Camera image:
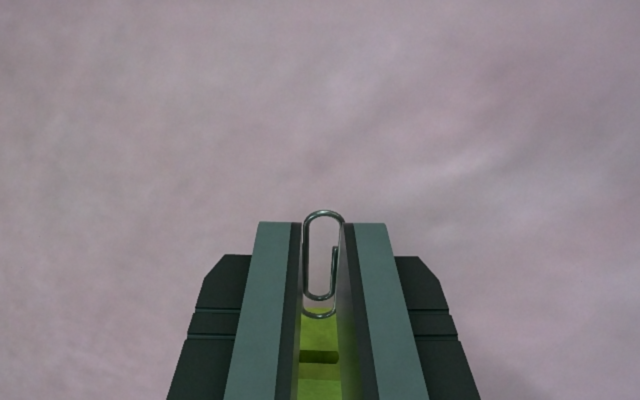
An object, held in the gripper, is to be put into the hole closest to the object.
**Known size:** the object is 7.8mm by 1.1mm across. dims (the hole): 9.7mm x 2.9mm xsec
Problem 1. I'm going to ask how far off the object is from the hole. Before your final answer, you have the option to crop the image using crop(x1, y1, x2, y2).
crop(180, 200, 380, 400)
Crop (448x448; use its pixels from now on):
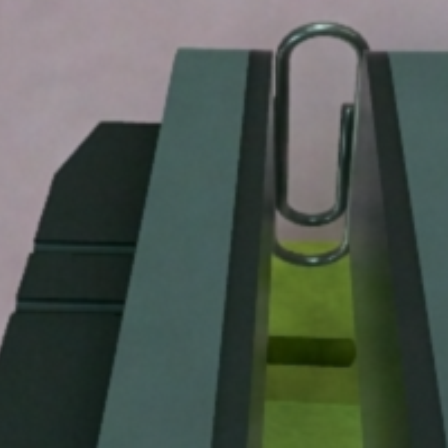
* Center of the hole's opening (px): [305, 351]
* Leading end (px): [308, 264]
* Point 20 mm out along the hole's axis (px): [254, 219]
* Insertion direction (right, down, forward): [0.20, 0.76, 0.62]
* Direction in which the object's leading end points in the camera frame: [-0.03, 0.77, 0.64]
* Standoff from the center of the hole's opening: 9.3 mm
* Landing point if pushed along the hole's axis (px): [328, 321]

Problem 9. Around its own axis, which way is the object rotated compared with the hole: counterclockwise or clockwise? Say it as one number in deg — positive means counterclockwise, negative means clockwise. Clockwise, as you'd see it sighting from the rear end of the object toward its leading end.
+9

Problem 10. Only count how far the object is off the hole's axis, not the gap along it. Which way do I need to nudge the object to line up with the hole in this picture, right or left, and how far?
Left, 3.0 mm

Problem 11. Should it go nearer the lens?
Yes

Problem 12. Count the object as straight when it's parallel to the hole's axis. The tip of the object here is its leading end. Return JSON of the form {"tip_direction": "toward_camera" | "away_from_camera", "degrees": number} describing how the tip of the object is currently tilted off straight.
{"tip_direction": "away_from_camera", "degrees": 5}

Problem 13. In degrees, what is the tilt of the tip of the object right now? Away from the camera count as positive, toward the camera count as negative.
+5°
